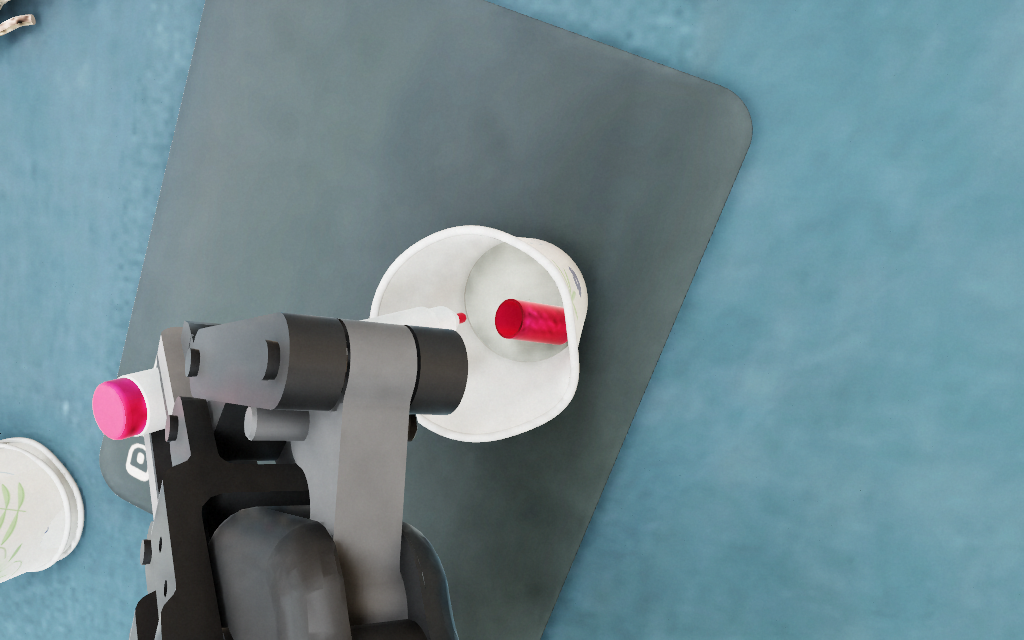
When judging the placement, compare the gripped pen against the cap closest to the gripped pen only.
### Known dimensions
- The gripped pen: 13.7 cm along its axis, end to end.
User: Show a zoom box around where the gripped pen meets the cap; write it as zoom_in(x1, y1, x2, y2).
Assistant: zoom_in(390, 210, 570, 390)
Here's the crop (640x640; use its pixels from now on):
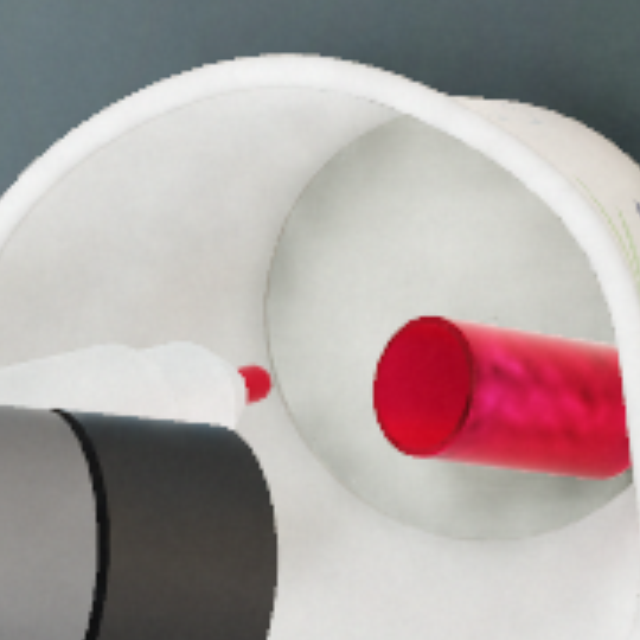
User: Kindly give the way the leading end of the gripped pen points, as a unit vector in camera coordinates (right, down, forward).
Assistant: [0.51, -0.15, 0.85]
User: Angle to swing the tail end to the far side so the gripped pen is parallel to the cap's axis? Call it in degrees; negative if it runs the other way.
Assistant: 14
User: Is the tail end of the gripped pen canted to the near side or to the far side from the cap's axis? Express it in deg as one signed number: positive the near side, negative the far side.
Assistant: 14
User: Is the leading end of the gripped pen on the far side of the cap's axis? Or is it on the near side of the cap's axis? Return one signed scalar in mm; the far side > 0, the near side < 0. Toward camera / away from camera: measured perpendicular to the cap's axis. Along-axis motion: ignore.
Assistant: 0.6
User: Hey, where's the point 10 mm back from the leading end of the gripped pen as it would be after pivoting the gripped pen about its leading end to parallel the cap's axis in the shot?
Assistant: (188, 371)
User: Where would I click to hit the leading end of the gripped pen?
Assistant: (261, 381)
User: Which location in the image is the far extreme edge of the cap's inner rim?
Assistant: (378, 380)
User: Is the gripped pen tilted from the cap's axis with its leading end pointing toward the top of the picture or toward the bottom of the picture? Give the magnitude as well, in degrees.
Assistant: up, 13°
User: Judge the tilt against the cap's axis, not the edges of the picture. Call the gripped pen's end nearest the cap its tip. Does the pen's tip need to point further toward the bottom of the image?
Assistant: Yes
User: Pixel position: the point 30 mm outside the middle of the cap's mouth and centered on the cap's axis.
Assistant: (217, 356)
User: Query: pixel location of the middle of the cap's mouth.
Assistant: (422, 386)
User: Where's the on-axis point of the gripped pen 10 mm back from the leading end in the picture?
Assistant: (205, 396)
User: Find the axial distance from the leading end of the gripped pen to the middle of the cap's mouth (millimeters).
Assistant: 23.1 mm
